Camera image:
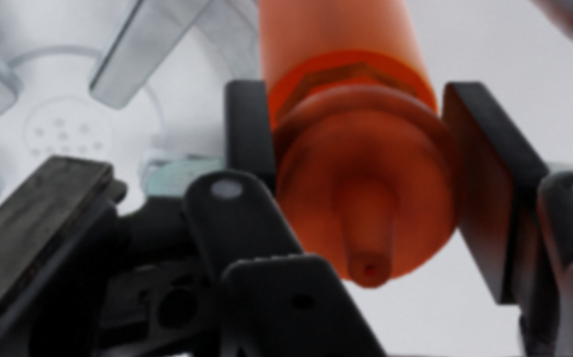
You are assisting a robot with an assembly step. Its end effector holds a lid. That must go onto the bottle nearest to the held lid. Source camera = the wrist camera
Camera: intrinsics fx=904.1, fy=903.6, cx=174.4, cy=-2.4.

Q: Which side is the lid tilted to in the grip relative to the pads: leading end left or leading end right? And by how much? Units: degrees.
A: 4° right
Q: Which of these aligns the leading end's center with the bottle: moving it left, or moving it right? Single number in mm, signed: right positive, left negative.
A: 0.5
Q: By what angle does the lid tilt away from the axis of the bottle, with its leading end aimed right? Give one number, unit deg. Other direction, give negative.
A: 1
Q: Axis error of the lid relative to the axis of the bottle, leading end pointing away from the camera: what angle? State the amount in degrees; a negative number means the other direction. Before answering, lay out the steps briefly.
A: If it were straight, the lid would be seen about 38° from end-on
It's seen about 25° from end-on
Its back end leans 38 - 25 = 13° closer to the camera, so its leading end points farther from the camera
So: 13
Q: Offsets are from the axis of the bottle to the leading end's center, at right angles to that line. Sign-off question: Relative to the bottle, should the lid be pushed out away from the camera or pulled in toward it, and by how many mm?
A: Out away from the camera, 3.8 mm
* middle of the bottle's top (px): (351, 134)
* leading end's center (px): (360, 177)
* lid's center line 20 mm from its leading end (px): (373, 231)
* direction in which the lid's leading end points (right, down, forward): [0.10, -0.23, 0.97]
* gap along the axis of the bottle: 18.5 mm
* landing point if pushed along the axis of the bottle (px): (343, 119)
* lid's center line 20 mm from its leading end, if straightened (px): (382, 255)
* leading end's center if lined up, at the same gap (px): (368, 193)
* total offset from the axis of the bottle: 3.8 mm
